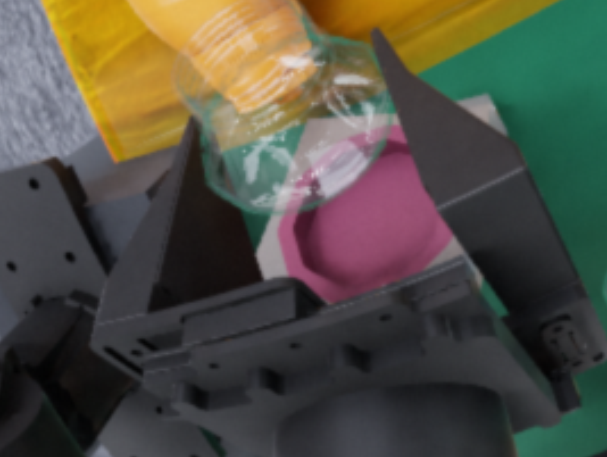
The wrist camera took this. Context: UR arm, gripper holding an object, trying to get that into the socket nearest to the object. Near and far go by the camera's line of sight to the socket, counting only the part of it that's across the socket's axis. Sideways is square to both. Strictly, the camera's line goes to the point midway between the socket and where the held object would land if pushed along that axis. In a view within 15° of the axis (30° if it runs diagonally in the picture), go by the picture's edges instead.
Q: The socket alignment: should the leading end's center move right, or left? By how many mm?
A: 3.9 mm left

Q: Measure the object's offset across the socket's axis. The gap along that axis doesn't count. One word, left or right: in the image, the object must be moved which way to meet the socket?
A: left

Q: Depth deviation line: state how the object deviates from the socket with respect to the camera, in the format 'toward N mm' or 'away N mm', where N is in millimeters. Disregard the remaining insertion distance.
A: toward 14.3 mm
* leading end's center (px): (305, 133)
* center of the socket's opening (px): (365, 209)
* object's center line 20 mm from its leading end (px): (273, 94)
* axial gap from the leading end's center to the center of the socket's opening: 65.1 mm
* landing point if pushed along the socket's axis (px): (393, 221)
